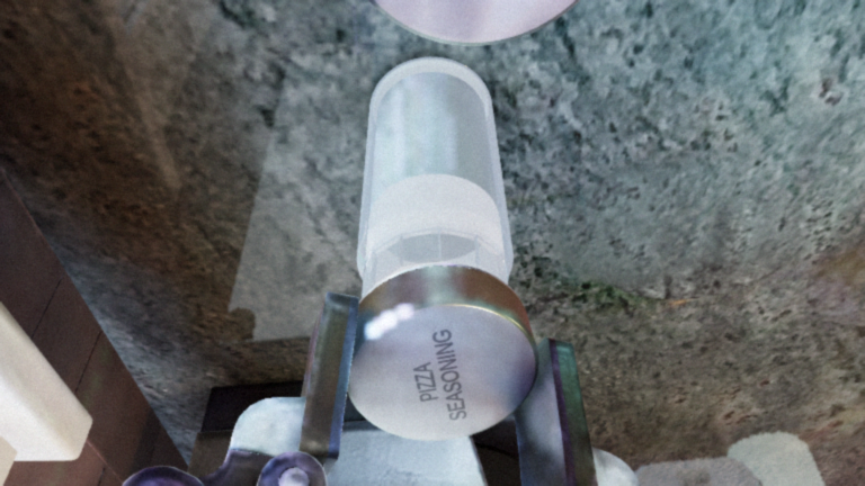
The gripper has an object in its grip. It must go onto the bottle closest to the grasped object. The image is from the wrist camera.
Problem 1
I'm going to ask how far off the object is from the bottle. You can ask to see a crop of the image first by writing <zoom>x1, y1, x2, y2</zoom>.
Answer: <zoom>320, 200, 570, 450</zoom>
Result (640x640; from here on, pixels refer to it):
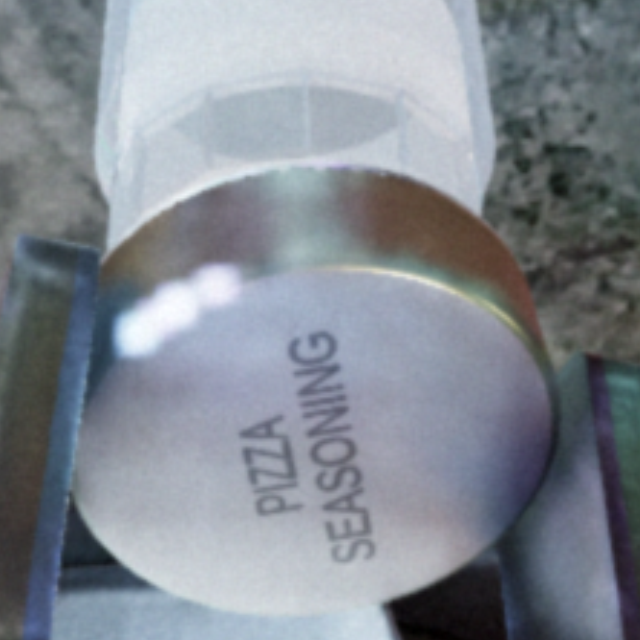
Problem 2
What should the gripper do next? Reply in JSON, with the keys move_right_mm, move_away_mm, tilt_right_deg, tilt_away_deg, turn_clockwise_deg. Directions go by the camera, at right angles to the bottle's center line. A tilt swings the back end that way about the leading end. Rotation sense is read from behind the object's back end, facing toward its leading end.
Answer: {"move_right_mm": 0.0, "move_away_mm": 2.2, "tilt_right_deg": -5, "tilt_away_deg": 13, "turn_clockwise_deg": 0}
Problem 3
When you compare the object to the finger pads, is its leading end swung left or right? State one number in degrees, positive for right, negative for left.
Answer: -1
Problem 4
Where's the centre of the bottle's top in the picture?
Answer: x=298, y=272
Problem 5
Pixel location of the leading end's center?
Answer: x=301, y=349
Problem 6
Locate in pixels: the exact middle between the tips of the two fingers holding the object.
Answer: x=311, y=334
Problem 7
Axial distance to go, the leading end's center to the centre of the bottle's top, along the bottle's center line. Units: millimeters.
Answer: 10.9 mm
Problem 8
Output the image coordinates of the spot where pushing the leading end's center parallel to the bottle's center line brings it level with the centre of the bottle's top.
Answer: x=298, y=259
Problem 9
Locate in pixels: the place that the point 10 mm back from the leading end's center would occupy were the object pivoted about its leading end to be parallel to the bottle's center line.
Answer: x=303, y=441
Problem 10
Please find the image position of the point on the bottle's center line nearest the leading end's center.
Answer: x=301, y=362
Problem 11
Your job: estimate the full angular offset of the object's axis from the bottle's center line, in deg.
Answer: 14
